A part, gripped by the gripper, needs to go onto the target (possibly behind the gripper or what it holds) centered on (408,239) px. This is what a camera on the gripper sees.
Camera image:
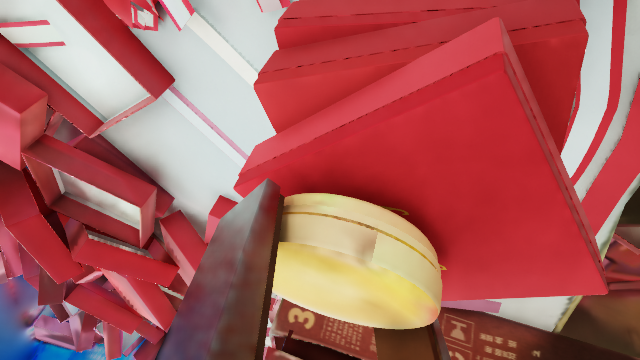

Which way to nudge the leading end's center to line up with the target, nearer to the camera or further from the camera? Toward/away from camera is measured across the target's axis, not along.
further
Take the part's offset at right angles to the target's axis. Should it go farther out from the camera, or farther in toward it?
Farther out from the camera, 2 mm.
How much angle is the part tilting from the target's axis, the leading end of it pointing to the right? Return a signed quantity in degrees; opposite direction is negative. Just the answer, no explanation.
1
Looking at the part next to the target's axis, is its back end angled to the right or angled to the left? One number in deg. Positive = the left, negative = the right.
1
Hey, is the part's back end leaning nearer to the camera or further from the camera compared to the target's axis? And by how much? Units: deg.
further, 5°
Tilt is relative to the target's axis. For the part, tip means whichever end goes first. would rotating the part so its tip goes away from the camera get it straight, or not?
yes
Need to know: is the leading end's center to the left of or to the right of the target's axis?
left
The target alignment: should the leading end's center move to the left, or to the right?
right
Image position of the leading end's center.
(346, 242)
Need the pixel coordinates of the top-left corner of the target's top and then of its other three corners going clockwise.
(229, 188), (506, 67), (611, 296), (370, 305)
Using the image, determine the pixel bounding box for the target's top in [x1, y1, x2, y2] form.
[229, 67, 611, 305]
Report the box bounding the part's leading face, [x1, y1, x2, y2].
[266, 191, 437, 280]
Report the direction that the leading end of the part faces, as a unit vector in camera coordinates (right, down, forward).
[0.28, -0.78, 0.56]
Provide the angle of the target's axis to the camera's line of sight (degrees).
57°
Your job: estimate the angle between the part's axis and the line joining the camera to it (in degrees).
65°
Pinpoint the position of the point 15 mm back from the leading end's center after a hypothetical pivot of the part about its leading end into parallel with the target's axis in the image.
(335, 285)
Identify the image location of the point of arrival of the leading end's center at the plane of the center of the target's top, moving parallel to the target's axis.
(351, 224)
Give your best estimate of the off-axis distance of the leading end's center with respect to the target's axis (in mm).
19 mm
